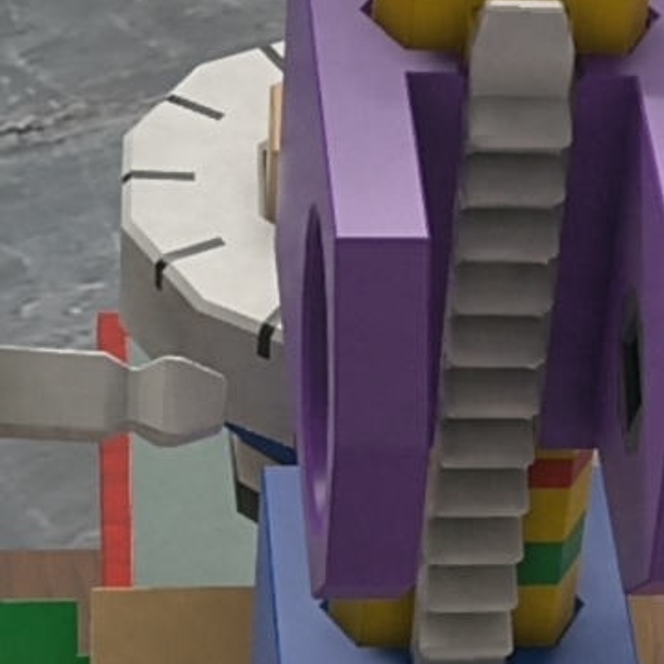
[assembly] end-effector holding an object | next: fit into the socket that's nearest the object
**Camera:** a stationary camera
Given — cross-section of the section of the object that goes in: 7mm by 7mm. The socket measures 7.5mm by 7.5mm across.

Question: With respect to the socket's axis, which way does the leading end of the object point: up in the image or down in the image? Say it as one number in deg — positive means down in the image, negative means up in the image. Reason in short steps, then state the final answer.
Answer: Leading end at (224, 405)
10 mm back along its center line: (108, 398)
If it were straight, that would be at (108, 406)
The difference has a component of 7.4 px up in the image
At about 11.41 px/mm, that's 7.4 / 11.41 = 0.6 mm
Its rear end leans asin(0.6 / 10) = 3° that way, so its leading end points down in the image
=> 3
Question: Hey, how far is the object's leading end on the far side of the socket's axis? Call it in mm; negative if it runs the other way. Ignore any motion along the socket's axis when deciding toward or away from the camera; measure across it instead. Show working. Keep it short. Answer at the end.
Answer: Leading end at (224, 405), socket at (631, 371)
Gap along the axis ≈ 35.7 mm
Pushed straight in, it lands at (624, 404)
Its miss has a component of 6.9 px farther from the camera
Scale that way ≈ 1.75 px/mm
Offset = 6.9 / 1.75 = 3.9 mm
=> 3.9
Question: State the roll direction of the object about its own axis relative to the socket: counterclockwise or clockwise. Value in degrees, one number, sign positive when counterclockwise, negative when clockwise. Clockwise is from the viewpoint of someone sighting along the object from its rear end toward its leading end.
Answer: -9
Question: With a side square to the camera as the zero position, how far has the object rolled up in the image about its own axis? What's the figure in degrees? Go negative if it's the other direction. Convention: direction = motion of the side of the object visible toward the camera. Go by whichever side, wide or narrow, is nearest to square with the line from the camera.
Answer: 10
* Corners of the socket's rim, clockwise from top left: (635, 316), (640, 398), (627, 425), (622, 344)
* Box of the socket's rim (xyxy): [622, 316, 640, 425]
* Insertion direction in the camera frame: [0.97, -0.01, 0.23]
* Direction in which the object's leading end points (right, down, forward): [0.97, 0.05, 0.24]
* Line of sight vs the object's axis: 86 deg
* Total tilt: 4 deg
